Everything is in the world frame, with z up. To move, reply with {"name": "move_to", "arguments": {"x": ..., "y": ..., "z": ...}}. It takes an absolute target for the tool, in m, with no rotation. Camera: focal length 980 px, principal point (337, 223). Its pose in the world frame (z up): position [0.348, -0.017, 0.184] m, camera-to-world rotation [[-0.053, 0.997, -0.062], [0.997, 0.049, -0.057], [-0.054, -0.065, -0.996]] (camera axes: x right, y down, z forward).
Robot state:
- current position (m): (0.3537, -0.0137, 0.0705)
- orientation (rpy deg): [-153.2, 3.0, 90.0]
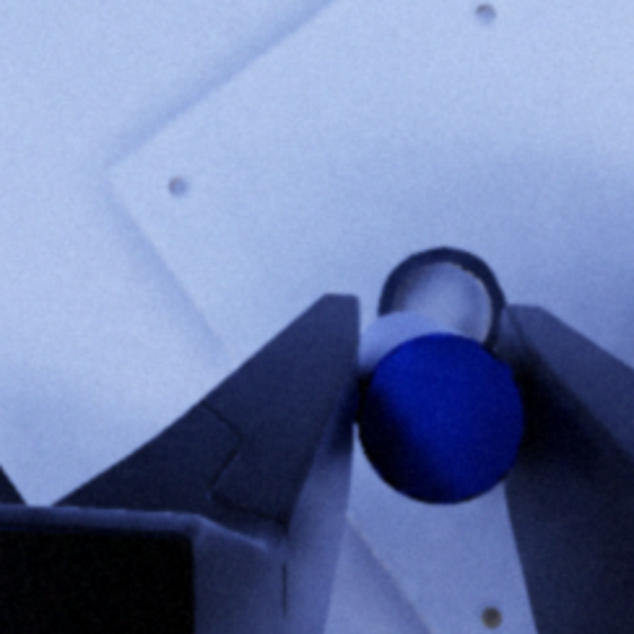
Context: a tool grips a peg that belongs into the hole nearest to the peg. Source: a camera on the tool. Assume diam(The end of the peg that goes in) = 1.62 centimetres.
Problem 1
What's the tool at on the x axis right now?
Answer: 0.3537
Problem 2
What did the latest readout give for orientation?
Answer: [-153.2, 3.0, 90.0]
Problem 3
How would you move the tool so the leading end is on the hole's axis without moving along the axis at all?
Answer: {"name": "move_to", "arguments": {"x": 0.3461, "y": -0.0075, "z": 0.0705}}
